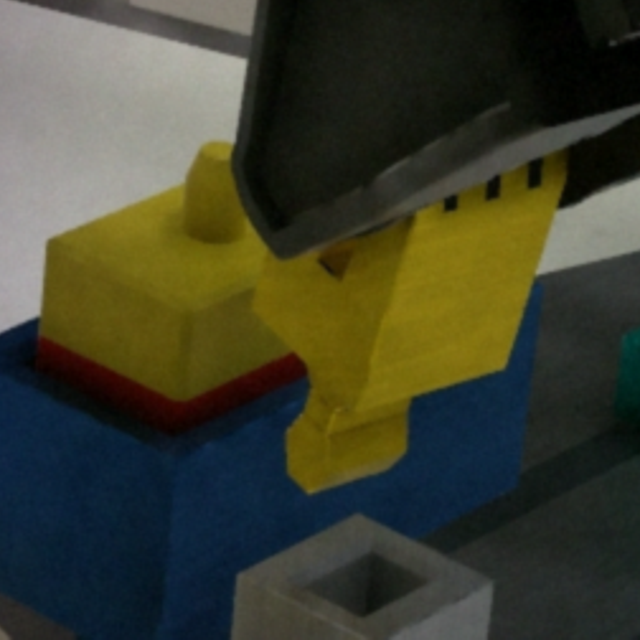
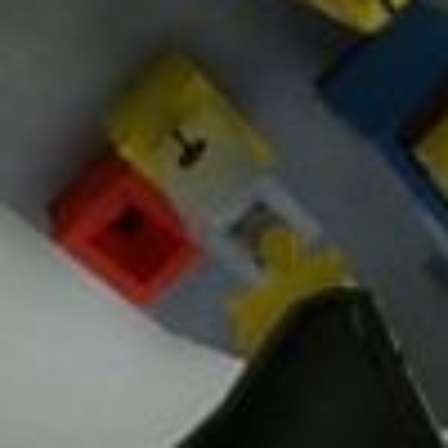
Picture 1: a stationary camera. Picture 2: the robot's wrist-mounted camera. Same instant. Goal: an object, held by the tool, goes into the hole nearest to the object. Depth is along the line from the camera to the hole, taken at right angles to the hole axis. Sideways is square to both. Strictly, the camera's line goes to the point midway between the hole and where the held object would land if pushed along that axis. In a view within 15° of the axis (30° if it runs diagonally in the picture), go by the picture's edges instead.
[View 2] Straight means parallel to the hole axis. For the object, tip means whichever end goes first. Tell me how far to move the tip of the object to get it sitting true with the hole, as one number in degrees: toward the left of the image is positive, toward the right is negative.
12°
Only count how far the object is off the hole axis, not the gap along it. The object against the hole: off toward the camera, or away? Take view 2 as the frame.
toward the camera
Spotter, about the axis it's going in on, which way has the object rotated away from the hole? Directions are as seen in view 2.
Clockwise
